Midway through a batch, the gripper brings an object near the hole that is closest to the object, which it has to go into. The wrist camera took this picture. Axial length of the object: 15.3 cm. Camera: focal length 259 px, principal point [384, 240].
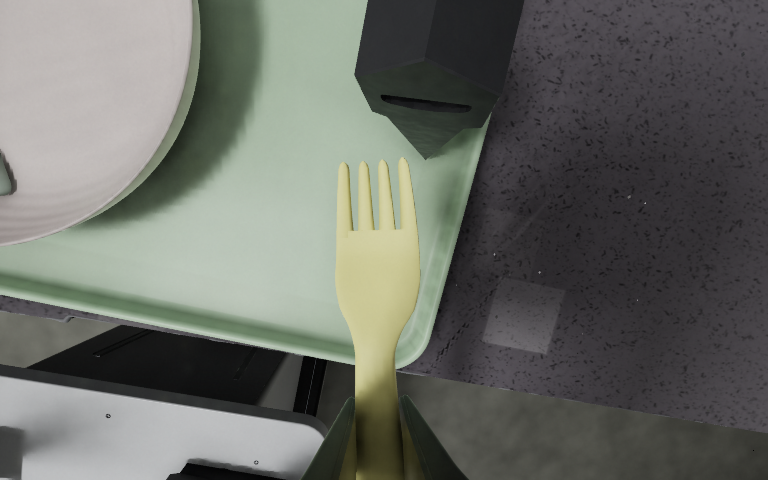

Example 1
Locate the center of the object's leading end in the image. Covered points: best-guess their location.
[373, 160]
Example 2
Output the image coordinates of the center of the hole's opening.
[424, 105]
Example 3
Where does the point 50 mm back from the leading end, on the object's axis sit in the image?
[380, 318]
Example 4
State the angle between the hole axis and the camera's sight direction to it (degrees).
67 deg
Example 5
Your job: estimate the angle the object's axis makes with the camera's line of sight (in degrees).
80 deg
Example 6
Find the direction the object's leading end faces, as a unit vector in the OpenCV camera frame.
[-0.04, -0.99, -0.12]
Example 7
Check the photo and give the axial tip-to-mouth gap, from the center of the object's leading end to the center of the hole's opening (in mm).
21.5 mm
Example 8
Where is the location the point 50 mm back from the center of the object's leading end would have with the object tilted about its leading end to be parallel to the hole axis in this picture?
[342, 316]
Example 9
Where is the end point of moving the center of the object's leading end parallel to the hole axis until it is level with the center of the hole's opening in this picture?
[387, 86]
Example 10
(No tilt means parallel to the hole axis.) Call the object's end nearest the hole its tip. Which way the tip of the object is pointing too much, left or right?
It points too much to the left.
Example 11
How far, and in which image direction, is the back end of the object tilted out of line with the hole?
14° to the right
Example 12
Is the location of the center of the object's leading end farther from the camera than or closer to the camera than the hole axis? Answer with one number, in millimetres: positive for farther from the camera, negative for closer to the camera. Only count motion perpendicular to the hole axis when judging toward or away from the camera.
-6.8
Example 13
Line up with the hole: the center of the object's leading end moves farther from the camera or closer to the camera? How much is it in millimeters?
Farther, 6.8 mm
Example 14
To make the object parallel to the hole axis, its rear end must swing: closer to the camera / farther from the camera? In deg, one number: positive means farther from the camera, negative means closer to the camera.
-1
